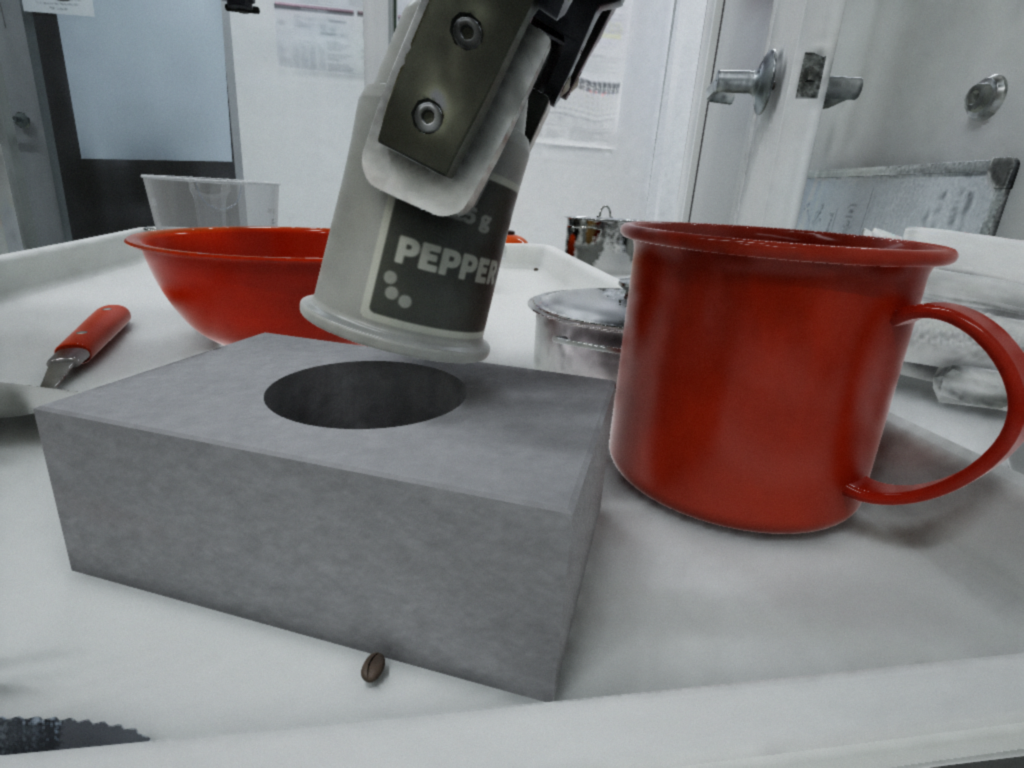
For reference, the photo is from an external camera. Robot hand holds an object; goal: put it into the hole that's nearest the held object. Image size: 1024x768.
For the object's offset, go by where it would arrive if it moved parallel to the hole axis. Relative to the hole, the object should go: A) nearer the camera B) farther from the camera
A
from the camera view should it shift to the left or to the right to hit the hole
to the left
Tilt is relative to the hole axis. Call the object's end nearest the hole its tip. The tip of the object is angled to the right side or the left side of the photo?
It is angled to the left side.
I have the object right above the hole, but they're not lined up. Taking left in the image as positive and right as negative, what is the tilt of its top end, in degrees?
-14°
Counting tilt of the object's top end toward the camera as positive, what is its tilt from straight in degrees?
-2°
